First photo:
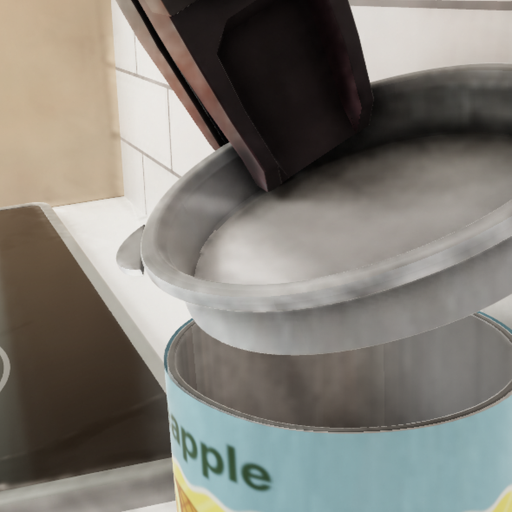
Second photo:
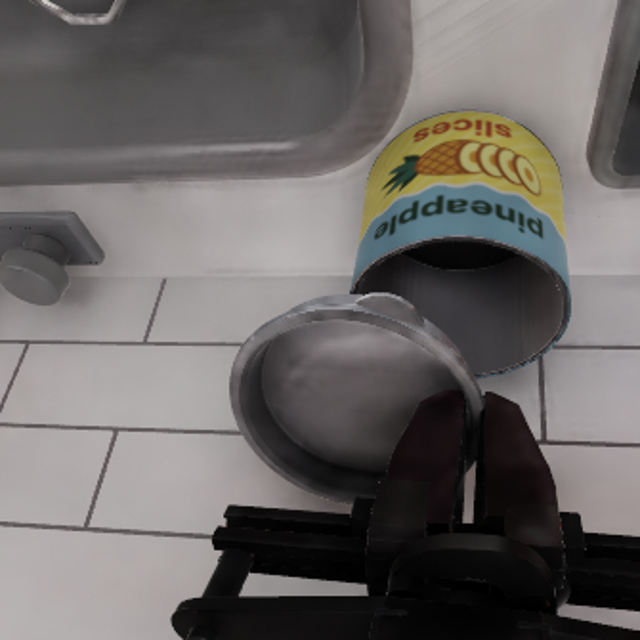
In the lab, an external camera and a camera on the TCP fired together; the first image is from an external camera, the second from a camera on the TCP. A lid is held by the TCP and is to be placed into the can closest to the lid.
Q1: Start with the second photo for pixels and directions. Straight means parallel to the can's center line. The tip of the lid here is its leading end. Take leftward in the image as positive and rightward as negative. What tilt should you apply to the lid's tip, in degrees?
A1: 5°
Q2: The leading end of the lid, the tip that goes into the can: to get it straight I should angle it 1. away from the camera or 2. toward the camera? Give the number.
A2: 2
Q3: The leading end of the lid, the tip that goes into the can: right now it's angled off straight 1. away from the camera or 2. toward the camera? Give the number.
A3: 1
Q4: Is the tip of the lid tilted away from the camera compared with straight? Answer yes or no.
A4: yes
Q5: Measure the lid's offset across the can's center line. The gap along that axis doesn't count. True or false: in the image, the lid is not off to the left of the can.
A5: False
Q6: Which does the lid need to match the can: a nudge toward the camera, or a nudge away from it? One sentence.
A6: It needs a nudge away from the camera.
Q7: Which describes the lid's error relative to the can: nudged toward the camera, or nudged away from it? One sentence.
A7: It's nudged toward the camera.
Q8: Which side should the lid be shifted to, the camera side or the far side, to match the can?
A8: The far side, 2.6 mm.
